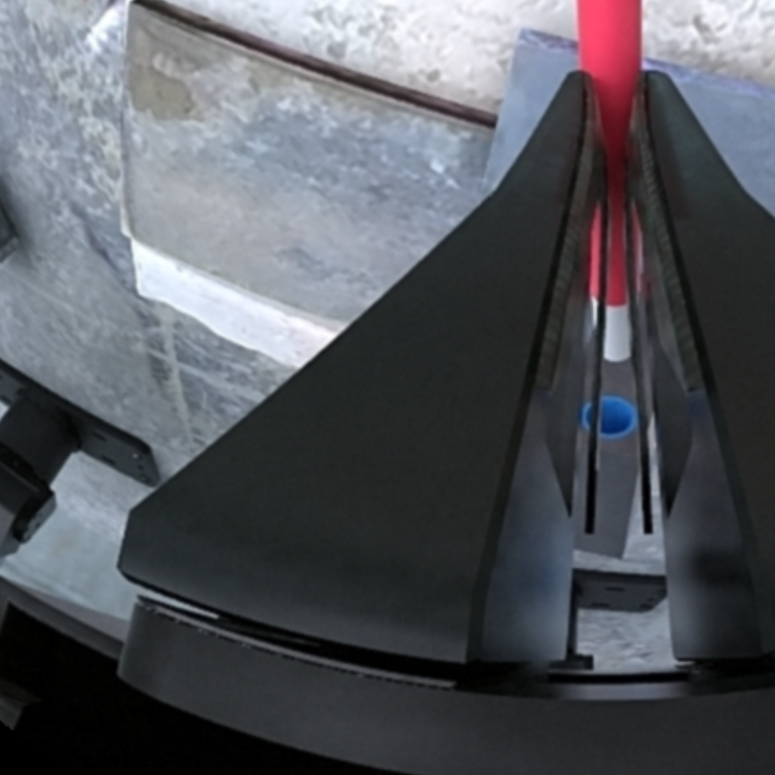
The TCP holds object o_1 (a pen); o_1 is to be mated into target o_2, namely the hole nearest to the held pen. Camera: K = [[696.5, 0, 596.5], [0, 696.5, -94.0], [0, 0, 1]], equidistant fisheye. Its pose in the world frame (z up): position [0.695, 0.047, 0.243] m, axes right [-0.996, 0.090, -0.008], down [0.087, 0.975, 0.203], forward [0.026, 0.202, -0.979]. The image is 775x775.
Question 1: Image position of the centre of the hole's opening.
[609, 416]
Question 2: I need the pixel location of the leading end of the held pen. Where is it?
[616, 348]
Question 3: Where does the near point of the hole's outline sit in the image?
[607, 434]
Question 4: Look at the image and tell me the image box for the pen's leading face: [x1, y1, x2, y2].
[596, 333, 635, 363]
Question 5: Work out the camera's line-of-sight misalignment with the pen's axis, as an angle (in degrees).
34°
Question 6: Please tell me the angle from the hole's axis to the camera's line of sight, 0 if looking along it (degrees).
36°
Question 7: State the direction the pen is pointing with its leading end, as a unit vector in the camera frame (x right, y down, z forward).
[0.03, 0.94, 0.33]
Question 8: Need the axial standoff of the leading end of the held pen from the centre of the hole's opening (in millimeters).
17.0 mm
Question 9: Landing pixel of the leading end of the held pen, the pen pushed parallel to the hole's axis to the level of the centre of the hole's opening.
[611, 396]
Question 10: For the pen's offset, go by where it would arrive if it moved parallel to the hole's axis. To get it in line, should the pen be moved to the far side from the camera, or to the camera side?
To the camera side, 5.8 mm.
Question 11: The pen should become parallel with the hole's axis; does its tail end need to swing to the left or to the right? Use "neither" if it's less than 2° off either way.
right
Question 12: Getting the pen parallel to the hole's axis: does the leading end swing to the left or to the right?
left
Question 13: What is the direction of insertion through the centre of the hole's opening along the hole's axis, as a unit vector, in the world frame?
[0.14, 0.99, 0.00]
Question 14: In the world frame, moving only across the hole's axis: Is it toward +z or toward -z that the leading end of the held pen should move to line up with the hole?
+z
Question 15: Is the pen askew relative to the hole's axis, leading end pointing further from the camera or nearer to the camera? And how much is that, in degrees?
further, 8°
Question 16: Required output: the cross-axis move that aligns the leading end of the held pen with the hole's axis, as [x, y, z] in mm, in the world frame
[0.4, -0.1, 5.8]
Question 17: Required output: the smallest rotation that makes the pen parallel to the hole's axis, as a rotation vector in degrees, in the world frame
[7, -1, -4]
